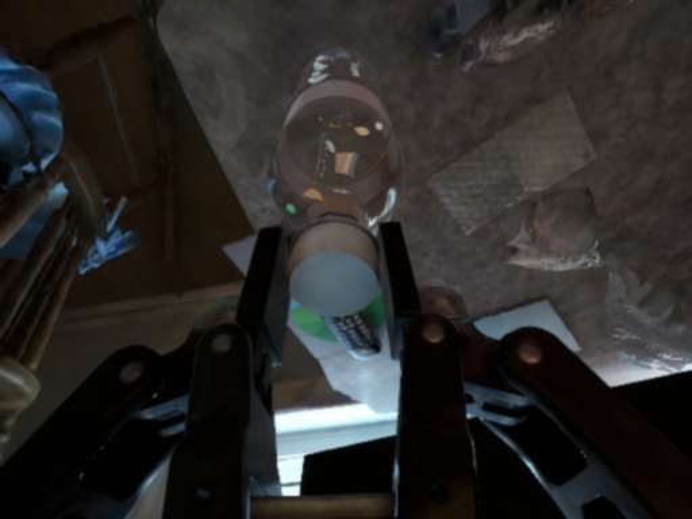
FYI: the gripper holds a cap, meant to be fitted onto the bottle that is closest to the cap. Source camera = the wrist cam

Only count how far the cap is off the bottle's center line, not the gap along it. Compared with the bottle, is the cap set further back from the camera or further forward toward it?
Further forward
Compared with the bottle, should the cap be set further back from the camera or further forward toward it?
Further back
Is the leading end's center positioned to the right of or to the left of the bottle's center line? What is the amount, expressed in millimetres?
Right, 0.1 mm
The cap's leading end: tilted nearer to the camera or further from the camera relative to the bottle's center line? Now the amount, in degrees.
Further, 1°
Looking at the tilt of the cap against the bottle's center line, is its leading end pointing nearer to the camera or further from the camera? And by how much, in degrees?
Further, 1°
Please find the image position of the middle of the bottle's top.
(335, 238)
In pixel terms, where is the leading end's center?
(334, 255)
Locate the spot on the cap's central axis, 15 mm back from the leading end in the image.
(333, 285)
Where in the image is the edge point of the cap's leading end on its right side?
(380, 256)
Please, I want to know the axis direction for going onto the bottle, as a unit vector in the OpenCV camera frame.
[-0.01, -0.65, 0.76]
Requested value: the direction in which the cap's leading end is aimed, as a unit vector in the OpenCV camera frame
[0.00, -0.63, 0.78]
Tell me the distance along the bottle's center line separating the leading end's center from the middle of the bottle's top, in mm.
13.3 mm
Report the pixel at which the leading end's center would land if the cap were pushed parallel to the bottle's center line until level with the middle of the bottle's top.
(335, 231)
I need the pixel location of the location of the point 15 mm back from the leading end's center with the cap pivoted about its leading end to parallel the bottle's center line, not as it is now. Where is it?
(333, 286)
